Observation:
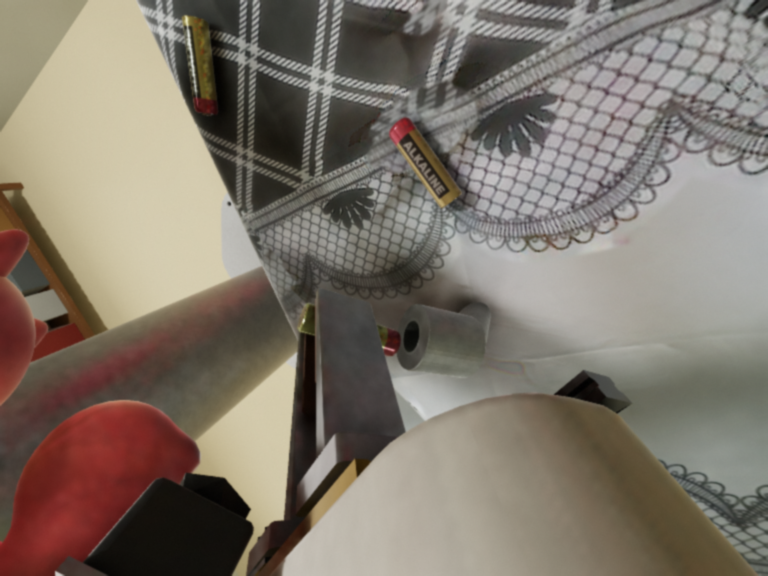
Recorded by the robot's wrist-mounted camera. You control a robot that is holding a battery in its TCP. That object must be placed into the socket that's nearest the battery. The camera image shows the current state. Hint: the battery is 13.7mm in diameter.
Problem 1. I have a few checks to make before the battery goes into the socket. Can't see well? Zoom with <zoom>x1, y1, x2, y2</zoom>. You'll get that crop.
<zoom>340, 300, 440, 400</zoom>
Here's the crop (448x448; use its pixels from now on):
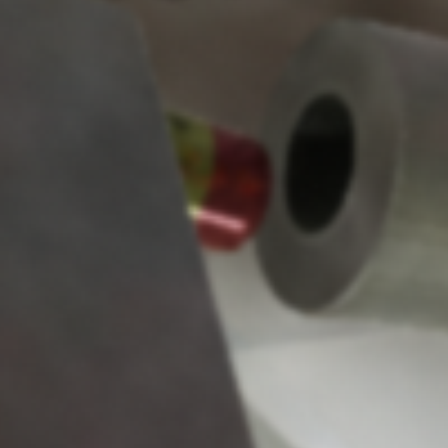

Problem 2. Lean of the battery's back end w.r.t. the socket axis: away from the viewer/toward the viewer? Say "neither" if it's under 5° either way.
neither

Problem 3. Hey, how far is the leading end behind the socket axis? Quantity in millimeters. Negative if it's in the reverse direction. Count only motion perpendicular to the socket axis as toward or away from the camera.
0.7

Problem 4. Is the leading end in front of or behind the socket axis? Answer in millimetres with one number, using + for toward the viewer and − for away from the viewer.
-0.7

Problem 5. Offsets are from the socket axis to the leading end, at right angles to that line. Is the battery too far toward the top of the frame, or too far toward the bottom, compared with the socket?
Too far toward the bottom

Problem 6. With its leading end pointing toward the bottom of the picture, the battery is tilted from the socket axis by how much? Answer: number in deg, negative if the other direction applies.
6.0

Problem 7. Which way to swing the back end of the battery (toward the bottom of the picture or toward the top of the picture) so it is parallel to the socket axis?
down
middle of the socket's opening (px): (318,162)
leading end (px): (256,199)
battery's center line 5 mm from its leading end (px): (218,188)
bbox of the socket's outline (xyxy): [284, 93, 355, 234]
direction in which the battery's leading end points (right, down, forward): [0.88, 0.32, 0.35]
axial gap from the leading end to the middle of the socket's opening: 6.8 mm
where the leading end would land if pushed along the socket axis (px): (308,208)
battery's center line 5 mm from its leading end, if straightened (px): (217,193)
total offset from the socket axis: 5.4 mm
